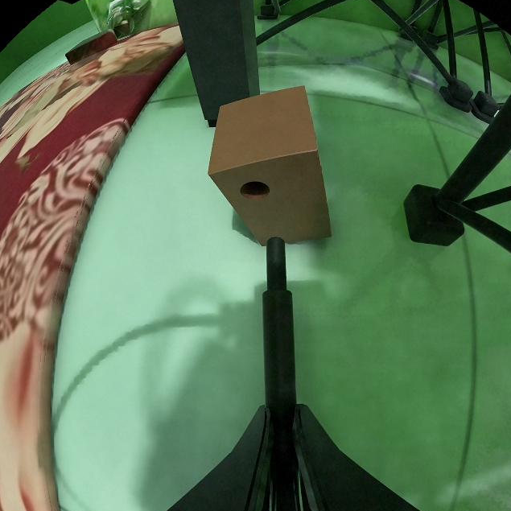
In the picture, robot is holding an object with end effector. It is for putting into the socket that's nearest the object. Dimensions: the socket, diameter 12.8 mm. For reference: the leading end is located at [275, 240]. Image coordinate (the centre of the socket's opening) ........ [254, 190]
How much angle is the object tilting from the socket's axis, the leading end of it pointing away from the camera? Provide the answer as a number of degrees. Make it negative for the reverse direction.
-1
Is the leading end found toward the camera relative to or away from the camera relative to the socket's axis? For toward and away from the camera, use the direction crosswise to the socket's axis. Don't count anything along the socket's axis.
Away
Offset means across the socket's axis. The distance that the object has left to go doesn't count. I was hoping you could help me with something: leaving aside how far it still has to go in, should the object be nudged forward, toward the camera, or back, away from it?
forward
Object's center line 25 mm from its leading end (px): [277, 298]
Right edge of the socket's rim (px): [269, 190]
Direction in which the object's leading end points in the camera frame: [-0.04, -0.97, 0.22]
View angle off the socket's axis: 51 degrees
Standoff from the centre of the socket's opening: 22.0 mm
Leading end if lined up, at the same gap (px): [254, 234]
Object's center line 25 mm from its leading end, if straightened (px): [277, 298]
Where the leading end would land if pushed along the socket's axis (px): [274, 198]
